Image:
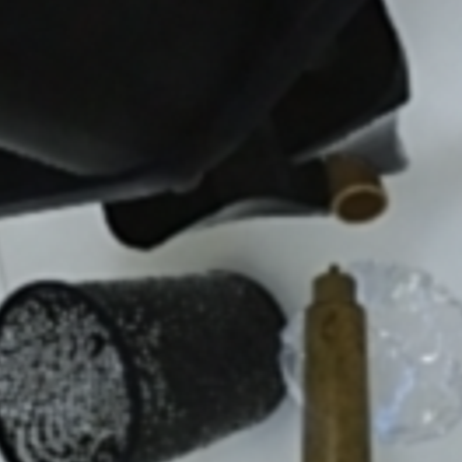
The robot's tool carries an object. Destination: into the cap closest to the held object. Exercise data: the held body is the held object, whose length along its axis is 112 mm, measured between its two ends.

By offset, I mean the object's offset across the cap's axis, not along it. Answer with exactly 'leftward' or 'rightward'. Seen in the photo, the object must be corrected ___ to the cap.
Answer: rightward
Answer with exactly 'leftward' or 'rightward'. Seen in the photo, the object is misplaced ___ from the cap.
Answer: leftward
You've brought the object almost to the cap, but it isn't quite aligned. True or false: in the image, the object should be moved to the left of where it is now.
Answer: False
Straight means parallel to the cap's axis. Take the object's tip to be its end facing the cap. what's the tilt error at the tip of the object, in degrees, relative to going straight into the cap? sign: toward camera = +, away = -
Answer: +3°
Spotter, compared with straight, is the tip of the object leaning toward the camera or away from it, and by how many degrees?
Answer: Toward the camera, 3°
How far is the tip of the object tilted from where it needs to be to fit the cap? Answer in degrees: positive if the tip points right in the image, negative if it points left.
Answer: +8°
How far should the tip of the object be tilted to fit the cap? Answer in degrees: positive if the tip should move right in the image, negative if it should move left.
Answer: -8°
